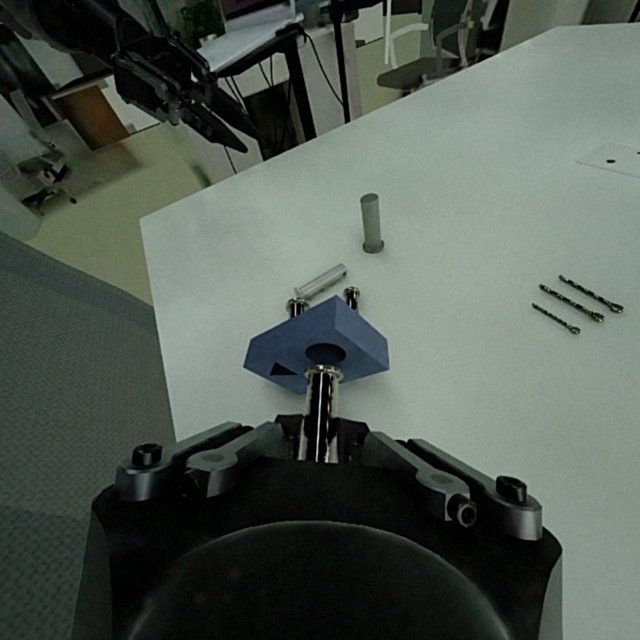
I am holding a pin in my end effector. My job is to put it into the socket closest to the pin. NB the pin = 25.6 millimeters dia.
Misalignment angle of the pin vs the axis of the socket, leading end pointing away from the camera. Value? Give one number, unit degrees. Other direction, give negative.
-8
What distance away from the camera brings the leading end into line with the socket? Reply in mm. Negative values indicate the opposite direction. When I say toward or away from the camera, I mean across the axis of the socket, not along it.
-6
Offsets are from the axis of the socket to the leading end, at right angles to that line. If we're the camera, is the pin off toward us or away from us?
away from us
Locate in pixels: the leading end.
(323, 371)
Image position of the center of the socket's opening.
(325, 354)
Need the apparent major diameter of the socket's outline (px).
41
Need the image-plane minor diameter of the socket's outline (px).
21
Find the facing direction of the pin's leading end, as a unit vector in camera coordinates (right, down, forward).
[0.08, -0.87, 0.49]
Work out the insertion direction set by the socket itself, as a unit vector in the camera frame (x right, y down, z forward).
[0.08, -0.79, 0.61]
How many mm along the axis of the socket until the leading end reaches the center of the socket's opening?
9 mm
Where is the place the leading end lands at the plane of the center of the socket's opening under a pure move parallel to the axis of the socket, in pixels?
(324, 358)
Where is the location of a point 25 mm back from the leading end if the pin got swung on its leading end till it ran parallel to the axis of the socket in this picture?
(321, 408)
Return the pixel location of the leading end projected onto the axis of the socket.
(324, 366)
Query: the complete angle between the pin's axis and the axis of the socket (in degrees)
8
